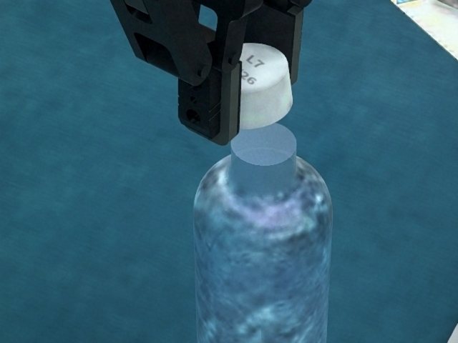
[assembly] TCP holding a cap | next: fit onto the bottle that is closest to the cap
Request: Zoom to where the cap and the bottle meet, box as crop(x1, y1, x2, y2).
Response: crop(120, 40, 340, 260)
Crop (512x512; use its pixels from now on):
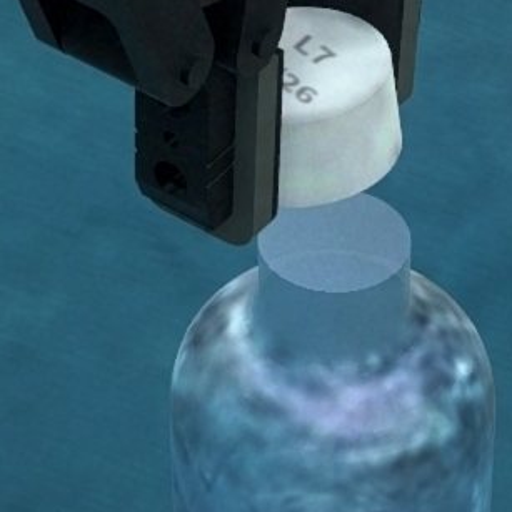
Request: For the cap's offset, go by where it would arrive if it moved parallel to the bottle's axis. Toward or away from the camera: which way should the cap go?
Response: Away from the camera
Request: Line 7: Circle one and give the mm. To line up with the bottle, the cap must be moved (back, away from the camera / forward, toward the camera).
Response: Back, away from the camera, 13.6 mm
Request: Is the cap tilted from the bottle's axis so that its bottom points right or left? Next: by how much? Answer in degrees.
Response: right, 6 deg
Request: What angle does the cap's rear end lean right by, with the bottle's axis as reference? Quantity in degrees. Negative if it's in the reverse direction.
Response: -6
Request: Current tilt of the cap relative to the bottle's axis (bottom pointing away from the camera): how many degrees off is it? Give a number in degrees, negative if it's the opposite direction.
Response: -5
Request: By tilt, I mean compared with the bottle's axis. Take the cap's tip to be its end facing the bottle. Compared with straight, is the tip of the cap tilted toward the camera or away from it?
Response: The tip is tilted 5° toward the camera.
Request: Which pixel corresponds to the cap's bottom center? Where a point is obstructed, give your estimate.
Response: (302, 148)
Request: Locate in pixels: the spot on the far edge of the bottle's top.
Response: (334, 187)
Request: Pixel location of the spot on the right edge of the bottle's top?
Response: (411, 241)
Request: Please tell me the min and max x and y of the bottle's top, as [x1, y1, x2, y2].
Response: [257, 188, 410, 292]
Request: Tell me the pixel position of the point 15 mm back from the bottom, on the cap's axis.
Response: (293, 72)
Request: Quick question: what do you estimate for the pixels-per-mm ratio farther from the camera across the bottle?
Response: 4.0
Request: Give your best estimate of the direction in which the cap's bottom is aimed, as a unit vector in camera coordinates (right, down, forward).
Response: [0.10, 0.78, 0.62]
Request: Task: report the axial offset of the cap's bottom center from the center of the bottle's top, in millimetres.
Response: 32.3 mm
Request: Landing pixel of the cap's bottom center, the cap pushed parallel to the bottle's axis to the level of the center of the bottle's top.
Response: (299, 294)
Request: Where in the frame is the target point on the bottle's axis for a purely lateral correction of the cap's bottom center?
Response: (338, 94)
